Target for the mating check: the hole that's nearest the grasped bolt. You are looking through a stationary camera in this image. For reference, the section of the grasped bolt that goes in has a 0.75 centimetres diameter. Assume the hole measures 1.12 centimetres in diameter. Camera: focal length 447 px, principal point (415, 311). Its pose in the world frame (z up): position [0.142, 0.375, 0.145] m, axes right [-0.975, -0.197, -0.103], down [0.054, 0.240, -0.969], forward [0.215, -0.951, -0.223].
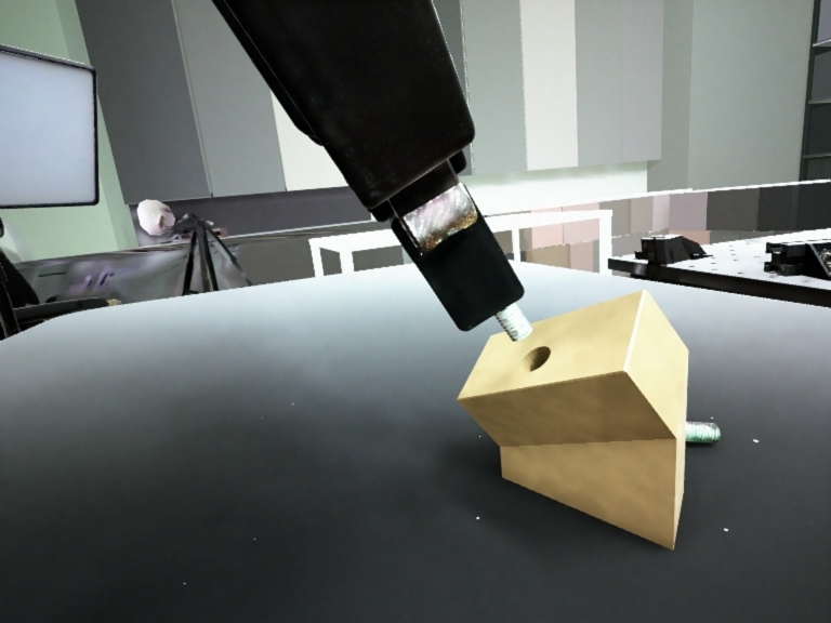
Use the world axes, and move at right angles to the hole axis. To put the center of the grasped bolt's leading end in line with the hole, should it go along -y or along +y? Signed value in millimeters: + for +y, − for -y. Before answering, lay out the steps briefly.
Move right ≈ -1.9 mm, along [-0.81, -0.16, 0.56]
Move to the far side ≈ -0.4 mm, along [0.26, -0.96, 0.09]
y: -1.9 × -0.16 + -0.4 × -0.96 = 0.7 mm
Answer: 0.7
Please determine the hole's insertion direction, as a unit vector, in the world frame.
[-0.53, -0.21, -0.82]
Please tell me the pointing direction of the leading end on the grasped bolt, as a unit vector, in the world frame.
[-0.48, -0.17, -0.86]
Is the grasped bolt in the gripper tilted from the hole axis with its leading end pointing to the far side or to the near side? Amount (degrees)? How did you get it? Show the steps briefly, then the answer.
Leading end at (521, 333)
10 mm back along its center line: (504, 308)
If it were straight, that would be at (502, 310)
The difference has a component of 0.5 px to the far side
At about 1.29 px/mm, that's 0.5 / 1.29 = 0.4 mm
Its rear end leans asin(0.4 / 10) = 2° that way, so its leading end points to the near side
Answer: near side, 2°
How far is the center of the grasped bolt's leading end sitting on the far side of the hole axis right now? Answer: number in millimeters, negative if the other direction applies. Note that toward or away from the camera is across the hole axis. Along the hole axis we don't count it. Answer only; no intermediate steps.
0.4
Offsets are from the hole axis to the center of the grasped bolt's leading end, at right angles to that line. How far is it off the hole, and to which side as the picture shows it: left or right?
1.9 mm to the right
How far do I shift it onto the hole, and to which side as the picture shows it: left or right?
1.9 mm to the left
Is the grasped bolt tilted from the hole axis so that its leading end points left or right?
left
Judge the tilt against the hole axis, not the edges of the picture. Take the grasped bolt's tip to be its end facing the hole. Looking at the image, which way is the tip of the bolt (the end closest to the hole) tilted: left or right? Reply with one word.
left
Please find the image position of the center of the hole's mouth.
(534, 359)
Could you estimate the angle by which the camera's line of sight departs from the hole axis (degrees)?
60°
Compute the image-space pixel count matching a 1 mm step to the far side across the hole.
1.6
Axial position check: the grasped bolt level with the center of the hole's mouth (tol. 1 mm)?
no
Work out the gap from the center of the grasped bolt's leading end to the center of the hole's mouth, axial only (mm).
9.6 mm
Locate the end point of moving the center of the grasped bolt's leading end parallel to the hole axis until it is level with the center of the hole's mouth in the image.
(539, 354)
